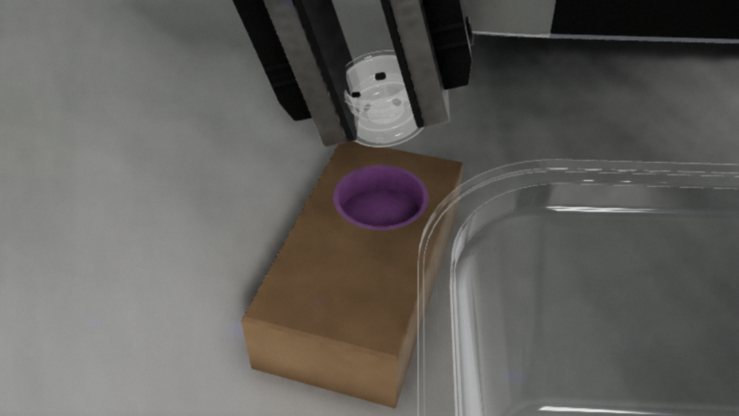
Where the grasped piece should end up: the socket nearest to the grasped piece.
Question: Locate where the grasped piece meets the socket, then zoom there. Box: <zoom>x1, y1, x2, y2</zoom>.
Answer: <zoom>270, 40, 550, 320</zoom>
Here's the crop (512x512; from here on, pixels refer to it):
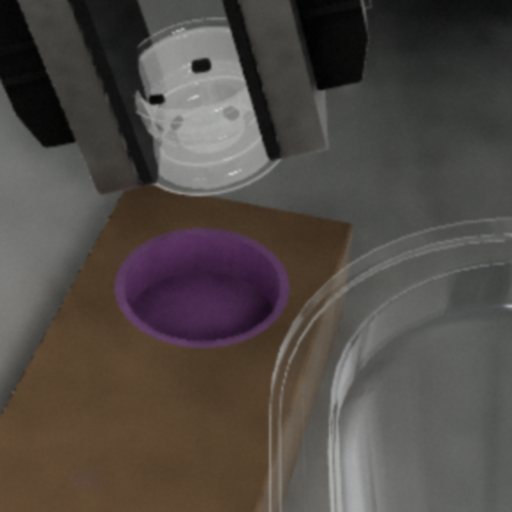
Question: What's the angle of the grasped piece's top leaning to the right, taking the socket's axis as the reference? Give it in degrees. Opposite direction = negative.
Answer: -11.1
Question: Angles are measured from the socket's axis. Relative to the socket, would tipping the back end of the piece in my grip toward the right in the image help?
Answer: Yes
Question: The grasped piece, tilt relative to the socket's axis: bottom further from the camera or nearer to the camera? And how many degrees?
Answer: further, 2.9 degrees
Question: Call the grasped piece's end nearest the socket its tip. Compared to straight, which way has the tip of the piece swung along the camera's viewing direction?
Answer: Away from the camera
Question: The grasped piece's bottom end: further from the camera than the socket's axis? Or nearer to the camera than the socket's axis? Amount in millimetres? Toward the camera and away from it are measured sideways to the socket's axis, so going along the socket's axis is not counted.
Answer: nearer, 3 mm
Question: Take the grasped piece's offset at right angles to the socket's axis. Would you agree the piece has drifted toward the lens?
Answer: Yes
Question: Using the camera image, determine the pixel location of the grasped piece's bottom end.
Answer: (214, 145)
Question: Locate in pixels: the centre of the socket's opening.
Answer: (202, 285)
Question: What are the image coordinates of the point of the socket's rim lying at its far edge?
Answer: (202, 233)
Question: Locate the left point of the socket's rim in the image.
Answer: (123, 284)
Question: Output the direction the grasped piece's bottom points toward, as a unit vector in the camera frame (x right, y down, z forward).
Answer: [0.20, 0.67, 0.71]
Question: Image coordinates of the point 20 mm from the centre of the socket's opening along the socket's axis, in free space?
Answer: (202, 167)
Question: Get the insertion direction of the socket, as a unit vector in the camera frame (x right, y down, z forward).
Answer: [0.01, 0.72, 0.69]
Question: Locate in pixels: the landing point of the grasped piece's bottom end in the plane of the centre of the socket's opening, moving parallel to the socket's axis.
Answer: (212, 302)
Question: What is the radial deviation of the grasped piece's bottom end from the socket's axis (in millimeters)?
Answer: 4 mm
